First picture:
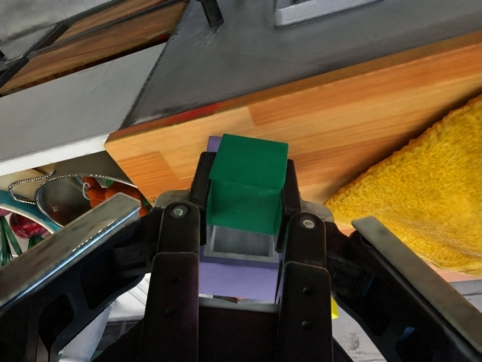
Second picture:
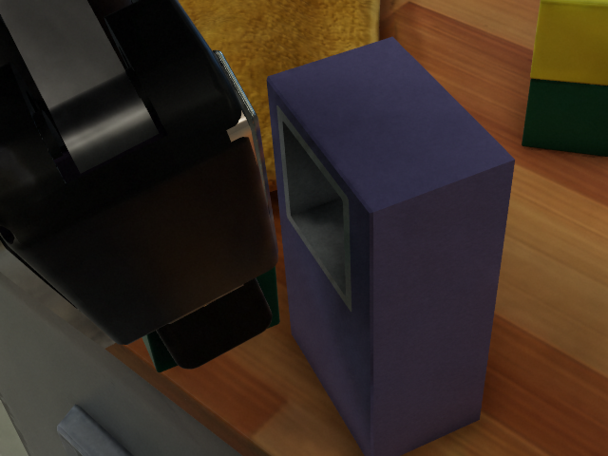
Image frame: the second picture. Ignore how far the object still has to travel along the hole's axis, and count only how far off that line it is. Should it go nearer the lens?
Yes
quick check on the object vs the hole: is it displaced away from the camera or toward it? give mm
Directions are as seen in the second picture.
away from the camera, 1.3 mm
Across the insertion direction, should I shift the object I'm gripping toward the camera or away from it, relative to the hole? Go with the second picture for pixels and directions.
I should shift it toward the camera.
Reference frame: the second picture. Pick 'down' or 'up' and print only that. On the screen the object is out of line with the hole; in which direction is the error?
down
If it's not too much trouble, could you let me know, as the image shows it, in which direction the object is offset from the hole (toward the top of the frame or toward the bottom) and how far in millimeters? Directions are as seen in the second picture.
Toward the bottom of the frame, 1.2 mm
